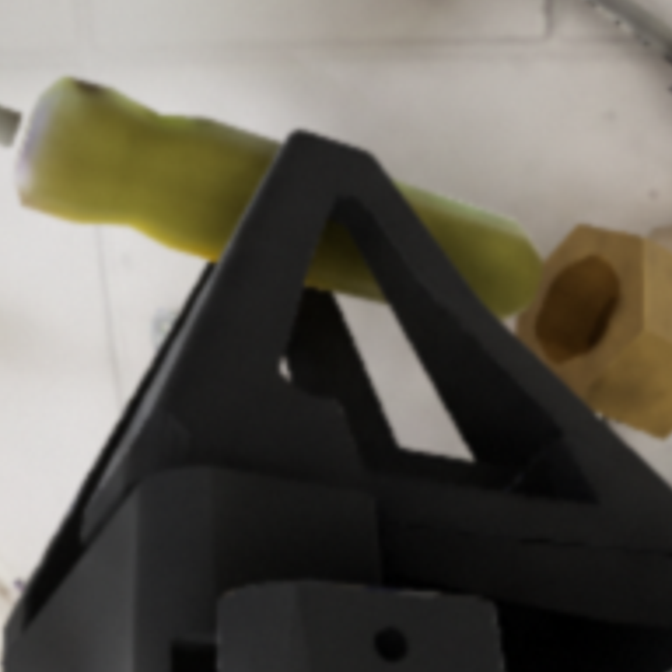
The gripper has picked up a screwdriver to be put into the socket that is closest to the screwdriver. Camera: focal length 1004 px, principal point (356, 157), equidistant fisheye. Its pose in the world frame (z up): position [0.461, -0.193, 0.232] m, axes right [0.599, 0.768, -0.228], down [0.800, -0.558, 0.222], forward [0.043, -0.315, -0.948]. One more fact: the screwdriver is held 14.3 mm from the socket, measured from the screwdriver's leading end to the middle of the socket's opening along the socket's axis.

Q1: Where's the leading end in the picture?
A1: (523, 280)
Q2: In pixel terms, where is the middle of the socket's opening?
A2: (576, 308)
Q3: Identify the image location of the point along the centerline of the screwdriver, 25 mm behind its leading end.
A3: (403, 245)
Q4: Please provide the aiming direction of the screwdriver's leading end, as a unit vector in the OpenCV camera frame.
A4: [0.88, 0.29, 0.39]
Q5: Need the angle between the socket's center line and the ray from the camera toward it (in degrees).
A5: 48
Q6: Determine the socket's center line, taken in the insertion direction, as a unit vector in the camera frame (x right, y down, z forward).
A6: [0.79, 0.43, 0.45]
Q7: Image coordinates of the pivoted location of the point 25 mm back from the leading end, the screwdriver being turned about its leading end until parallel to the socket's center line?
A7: (417, 225)
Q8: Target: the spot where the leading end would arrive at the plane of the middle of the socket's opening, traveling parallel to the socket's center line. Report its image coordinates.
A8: (576, 308)
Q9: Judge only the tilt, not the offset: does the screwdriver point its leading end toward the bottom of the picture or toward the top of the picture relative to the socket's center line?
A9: Up
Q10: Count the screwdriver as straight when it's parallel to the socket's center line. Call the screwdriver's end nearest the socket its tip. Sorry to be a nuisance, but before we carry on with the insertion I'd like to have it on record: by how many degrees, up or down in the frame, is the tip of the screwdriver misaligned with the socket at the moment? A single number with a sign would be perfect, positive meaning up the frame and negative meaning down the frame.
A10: +9°
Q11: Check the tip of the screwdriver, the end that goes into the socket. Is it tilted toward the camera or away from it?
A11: Toward the camera
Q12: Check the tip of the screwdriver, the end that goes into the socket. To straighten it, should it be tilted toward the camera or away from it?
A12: Away from it
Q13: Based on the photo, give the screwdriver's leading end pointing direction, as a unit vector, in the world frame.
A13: [0.77, 0.39, -0.50]
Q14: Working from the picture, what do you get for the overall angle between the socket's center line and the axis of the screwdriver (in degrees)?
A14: 10
